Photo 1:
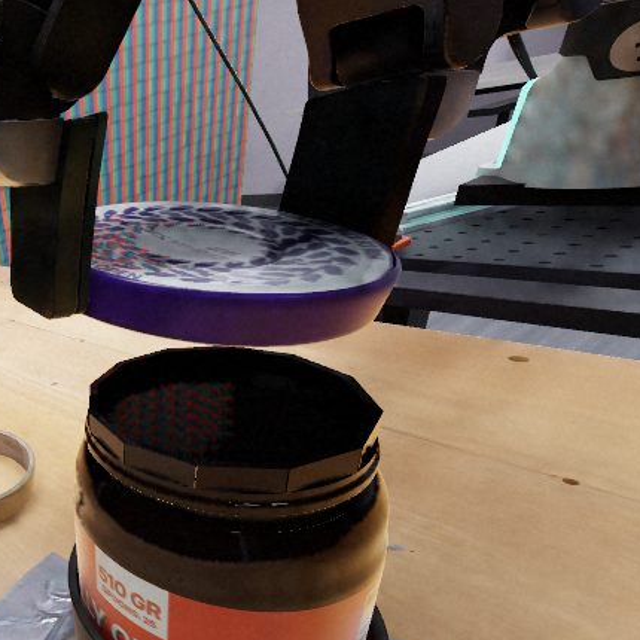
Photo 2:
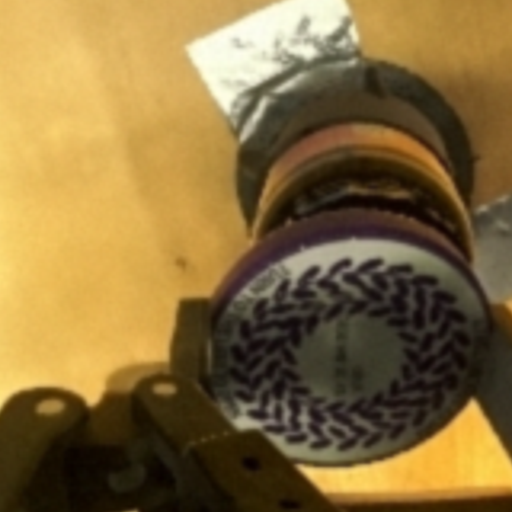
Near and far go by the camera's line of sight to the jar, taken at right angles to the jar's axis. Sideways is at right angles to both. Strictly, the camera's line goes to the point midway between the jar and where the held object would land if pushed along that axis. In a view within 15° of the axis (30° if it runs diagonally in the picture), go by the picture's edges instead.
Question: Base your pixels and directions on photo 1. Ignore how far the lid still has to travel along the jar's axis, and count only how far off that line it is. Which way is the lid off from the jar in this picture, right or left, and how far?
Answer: Left, 7.2 mm
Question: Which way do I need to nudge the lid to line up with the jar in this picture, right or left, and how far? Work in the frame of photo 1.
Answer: Right, 7.2 mm
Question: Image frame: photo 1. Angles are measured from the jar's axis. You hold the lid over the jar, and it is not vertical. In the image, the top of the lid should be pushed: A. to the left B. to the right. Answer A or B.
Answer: A
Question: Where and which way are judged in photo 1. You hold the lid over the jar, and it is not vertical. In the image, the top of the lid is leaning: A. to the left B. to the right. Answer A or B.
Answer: B
